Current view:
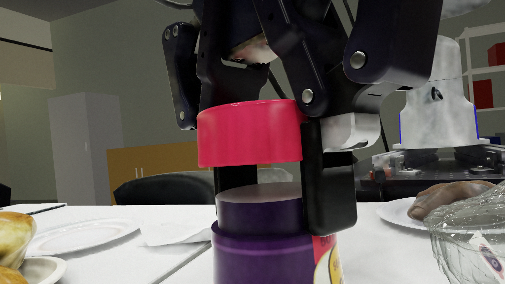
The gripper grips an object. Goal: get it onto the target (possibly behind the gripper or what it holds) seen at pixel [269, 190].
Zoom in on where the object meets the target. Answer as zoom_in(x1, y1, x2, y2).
zoom_in(150, 40, 350, 240)
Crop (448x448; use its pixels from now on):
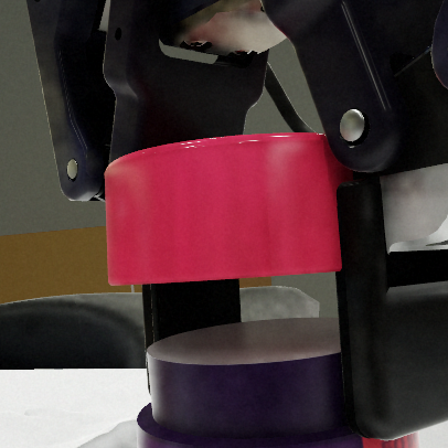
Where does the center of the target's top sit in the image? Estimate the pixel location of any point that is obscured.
(267, 337)
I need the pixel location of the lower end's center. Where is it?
(253, 275)
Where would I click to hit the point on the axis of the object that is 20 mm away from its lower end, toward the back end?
(245, 162)
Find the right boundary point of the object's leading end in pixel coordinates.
(397, 265)
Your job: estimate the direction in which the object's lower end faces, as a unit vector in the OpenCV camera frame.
[0.07, 1.00, -0.06]
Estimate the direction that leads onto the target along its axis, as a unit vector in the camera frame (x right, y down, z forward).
[0.09, 1.00, 0.01]
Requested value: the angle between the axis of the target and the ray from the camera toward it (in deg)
80°
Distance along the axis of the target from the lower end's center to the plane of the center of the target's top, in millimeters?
10.9 mm
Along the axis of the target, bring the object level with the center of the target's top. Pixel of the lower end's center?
(259, 336)
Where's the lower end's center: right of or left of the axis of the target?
left
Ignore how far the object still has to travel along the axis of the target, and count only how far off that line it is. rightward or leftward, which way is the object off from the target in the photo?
leftward
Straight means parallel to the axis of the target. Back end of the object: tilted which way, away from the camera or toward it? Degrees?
Away from the camera, 4°
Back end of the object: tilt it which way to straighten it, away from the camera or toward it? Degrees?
Toward the camera, 4°
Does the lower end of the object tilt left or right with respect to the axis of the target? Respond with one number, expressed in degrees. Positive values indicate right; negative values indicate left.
-1
